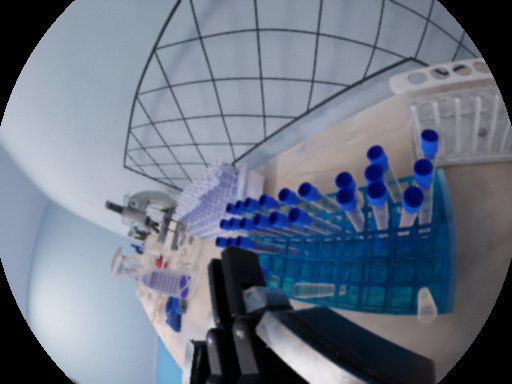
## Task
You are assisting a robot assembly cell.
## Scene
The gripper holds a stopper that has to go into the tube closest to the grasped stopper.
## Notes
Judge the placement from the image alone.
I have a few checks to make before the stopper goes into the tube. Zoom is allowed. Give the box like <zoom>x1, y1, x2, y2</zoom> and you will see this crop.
<zoom>230, 230, 330, 330</zoom>
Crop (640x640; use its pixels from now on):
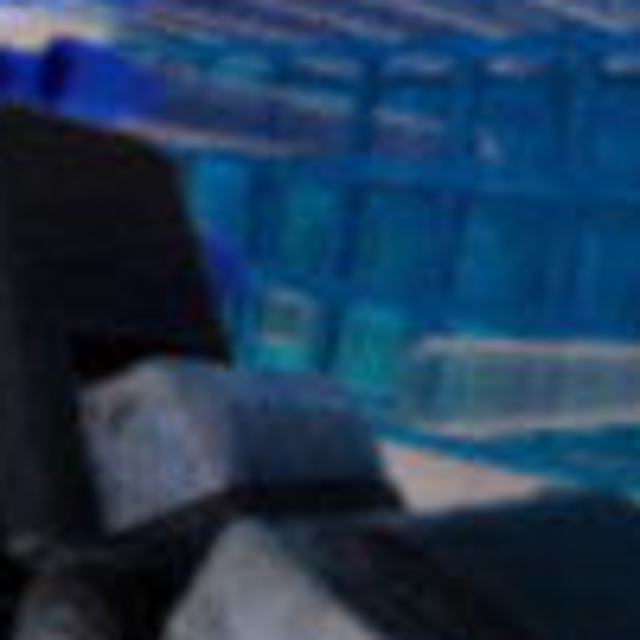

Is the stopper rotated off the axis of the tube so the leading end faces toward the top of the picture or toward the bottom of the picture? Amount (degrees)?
Unclear from this view: somewhere between 5.0° up and 25.0° down. I'd look again from closer, or from another side.

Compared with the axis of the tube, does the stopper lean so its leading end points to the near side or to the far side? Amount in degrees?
Can't tell exactly from this view: somewhere between 15.0° to the near side and 16.0° to the far side. A closer look or another angle would help.

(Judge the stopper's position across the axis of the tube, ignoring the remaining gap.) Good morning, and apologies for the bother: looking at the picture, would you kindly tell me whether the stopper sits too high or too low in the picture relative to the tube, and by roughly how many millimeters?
Too high, by 9 mm

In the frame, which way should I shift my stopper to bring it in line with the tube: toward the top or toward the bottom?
bottom

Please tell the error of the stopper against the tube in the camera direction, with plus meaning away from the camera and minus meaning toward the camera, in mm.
+2 mm

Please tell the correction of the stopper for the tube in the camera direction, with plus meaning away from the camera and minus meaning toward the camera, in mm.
-2 mm
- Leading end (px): [209, 284]
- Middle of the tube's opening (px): [431, 386]
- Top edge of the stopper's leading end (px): [223, 237]
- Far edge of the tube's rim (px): [397, 384]
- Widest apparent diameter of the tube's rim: 82 px
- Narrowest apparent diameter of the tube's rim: 69 px
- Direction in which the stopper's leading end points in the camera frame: [0.78, 0.53, 0.35]
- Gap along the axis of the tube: 35 mm
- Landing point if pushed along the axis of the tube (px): [421, 308]
